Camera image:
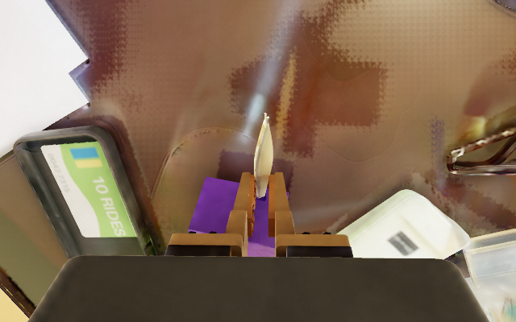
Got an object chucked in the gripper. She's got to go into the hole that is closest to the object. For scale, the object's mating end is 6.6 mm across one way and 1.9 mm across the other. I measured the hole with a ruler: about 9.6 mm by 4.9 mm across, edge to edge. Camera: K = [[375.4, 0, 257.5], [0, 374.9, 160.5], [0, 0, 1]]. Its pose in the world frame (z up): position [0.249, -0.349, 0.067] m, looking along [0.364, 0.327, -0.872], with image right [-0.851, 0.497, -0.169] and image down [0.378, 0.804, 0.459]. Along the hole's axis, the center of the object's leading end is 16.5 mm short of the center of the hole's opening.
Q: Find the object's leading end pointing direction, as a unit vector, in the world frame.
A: [0.54, 0.71, -0.45]

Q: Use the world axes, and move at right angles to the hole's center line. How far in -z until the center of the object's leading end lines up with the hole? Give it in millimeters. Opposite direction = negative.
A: 7

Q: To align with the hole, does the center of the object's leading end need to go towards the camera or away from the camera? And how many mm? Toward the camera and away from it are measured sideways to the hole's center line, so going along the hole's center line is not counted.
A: away, 8 mm

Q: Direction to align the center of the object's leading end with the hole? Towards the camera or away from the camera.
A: away

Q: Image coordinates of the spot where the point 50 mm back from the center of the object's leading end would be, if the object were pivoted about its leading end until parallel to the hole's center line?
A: (261, 145)

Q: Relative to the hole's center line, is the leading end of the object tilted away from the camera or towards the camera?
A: towards

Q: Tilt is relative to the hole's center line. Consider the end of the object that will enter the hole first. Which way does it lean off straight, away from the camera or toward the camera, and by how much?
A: Toward the camera, 2°

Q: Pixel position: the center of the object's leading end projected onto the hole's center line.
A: (258, 183)

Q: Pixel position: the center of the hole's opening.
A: (258, 196)

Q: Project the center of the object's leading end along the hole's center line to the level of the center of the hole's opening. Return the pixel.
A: (260, 208)

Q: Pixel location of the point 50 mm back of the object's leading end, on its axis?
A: (264, 142)

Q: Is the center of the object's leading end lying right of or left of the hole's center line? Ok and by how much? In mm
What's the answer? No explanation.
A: right, 1 mm

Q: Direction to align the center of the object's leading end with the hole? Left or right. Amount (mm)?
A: left, 1 mm

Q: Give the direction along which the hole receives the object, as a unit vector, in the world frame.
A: [0.51, 0.71, -0.48]

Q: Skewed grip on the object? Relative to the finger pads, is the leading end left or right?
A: left

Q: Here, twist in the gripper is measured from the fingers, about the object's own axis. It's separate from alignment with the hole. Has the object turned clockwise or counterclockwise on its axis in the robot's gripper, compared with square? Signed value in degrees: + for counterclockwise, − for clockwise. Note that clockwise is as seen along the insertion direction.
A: 26

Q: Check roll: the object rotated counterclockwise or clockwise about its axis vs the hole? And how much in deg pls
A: counterclockwise, 37 degrees

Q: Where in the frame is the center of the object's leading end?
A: (260, 196)

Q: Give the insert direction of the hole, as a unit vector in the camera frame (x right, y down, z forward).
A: [0.00, 0.55, 0.84]
